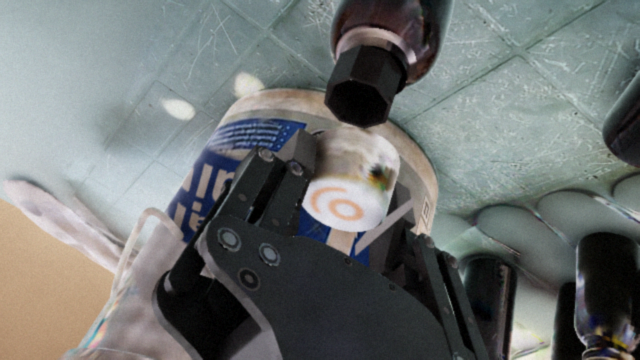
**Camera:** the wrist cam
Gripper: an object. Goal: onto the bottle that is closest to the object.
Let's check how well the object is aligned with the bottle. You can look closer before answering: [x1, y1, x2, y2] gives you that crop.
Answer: [250, 30, 460, 240]
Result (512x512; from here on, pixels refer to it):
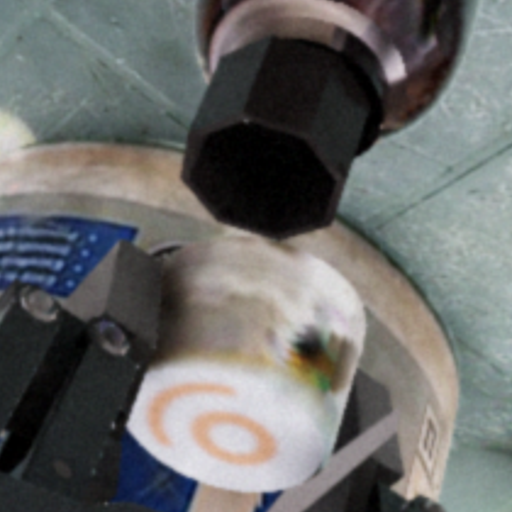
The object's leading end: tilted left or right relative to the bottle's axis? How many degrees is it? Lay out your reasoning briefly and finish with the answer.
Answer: Leading end at (257, 312)
20 mm back along its center line: (223, 425)
If it were straight, that would be at (218, 424)
The difference has a component of 4.8 px right
At about 7.48 px/mm, that's 4.8 / 7.48 = 0.6 mm
Its rear end leans asin(0.6 / 20) = 2° that way, so its leading end points left
=> Left, 2°
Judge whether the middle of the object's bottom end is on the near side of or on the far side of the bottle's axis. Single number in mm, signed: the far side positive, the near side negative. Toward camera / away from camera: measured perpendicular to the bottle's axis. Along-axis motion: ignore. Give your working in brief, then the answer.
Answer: Leading end at (257, 312), bottle at (261, 179)
Gap along the axis ≈ 23.1 mm
Pushed straight on, it lands at (296, 198)
Its miss has a component of 5.7 px to the far side
Scale that way ≈ 4.53 px/mm
Offset = 5.7 / 4.53 = 1.3 mm
=> 1.3
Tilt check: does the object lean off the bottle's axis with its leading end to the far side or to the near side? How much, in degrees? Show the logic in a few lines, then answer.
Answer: If it were straight, the object would be seen about 52° from end-on
It's seen about 52° from end-on
Its rear end leans 52 - 52 = 0°
=> 0°
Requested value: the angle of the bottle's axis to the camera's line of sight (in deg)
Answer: 47°
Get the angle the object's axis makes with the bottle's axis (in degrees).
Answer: 2°
